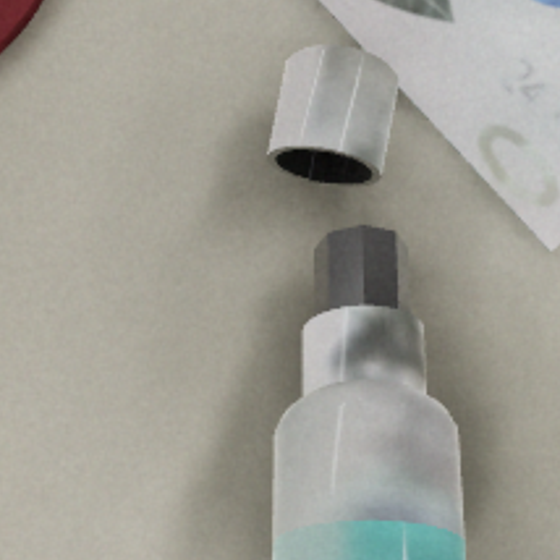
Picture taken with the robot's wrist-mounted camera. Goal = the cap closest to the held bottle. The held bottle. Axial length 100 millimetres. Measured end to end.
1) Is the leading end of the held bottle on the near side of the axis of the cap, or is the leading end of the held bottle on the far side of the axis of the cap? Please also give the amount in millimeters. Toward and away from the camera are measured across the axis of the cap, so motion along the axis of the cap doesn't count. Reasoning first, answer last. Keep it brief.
Leading end at (360, 248), cap at (323, 167)
Gap along the axis ≈ 15.5 mm
Pushed straight in, it lands at (373, 179)
Its miss has a component of 3.8 px to the far side
Scale that way ≈ 1.45 px/mm
Offset = 3.8 / 1.45 = 2.6 mm
So: 2.6 mm to the far side
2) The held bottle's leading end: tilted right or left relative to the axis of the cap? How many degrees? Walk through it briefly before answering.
Leading end at (360, 248)
50 mm back along its center line: (366, 470)
If it were straight, that would be at (318, 477)
The difference has a component of 43.5 px right
At about 4.96 px/mm, that's 43.5 / 4.96 = 8.8 mm
Its back end leans asin(8.8 / 50) = 10° that way, so its leading end points left
So: 10 degrees left
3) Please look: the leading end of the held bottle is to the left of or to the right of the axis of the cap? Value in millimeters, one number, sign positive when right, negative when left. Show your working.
Leading end at (360, 248), cap at (323, 167)
Gap along the axis ≈ 15.5 mm
Pushed straight in, it lands at (373, 179)
Its miss has a component of 51.1 px right
Scale that way ≈ 4.64 px/mm
Offset = 51.1 / 4.64 = 11.0 mm
So: 11.0
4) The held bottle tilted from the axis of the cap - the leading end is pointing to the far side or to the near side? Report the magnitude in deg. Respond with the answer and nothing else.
15 degrees to the far side
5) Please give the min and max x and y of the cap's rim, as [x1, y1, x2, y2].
[275, 149, 373, 184]
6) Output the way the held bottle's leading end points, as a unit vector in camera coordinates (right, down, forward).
[0.03, -0.92, 0.40]
